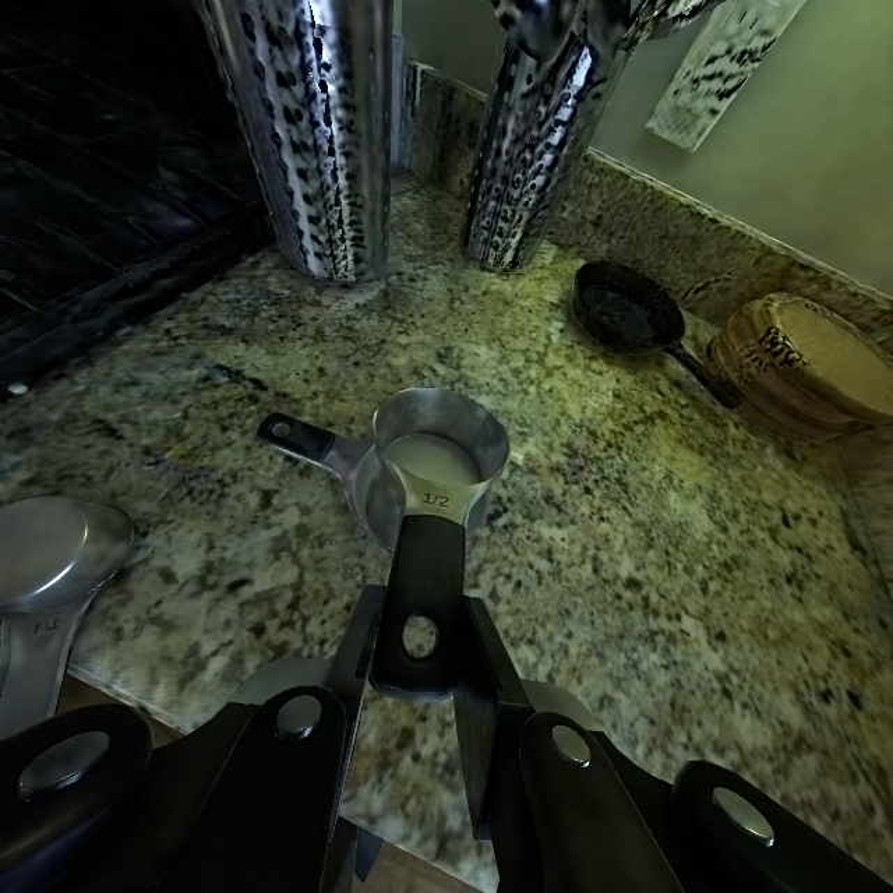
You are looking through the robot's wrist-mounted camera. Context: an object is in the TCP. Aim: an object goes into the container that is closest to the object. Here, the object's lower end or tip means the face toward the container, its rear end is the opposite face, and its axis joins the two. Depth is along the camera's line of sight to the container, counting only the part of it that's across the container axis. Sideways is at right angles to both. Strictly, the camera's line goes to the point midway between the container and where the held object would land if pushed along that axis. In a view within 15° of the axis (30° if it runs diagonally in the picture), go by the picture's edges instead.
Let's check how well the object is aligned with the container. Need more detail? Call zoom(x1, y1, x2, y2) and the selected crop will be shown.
zoom(320, 370, 560, 610)
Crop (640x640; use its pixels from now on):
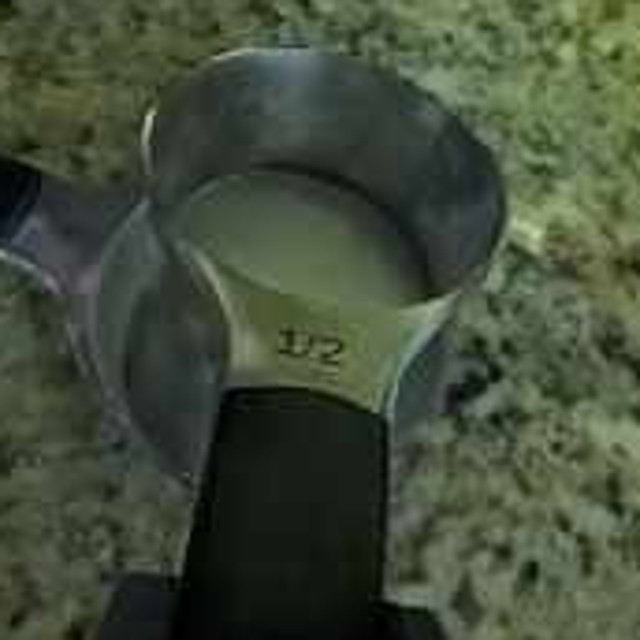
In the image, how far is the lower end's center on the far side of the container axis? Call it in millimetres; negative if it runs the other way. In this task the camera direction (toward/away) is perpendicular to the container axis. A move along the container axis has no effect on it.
6
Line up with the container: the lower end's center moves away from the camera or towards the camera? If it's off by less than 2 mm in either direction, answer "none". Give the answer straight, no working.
towards
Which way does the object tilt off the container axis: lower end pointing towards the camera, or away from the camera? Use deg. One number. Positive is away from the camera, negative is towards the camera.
-18
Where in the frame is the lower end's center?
(297, 268)
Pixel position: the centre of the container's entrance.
(279, 309)
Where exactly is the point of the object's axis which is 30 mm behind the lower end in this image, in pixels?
(329, 174)
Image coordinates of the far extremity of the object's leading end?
(340, 182)
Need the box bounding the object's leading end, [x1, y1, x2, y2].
[151, 168, 432, 398]
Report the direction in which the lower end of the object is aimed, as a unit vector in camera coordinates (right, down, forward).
[-0.25, 0.67, 0.70]
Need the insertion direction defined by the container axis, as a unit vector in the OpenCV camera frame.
[-0.21, 0.42, 0.89]
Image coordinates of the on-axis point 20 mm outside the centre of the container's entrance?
(292, 282)
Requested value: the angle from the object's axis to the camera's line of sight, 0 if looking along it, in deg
40°
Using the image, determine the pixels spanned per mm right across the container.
4.2
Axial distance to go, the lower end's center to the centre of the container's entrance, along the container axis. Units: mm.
Hard to tell from this far: roughly 2 to 20 mm. A closer look would help.
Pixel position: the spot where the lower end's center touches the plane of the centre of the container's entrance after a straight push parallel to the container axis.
(289, 285)
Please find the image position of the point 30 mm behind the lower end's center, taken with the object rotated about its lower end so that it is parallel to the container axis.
(322, 214)
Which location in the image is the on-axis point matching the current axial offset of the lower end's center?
(287, 293)
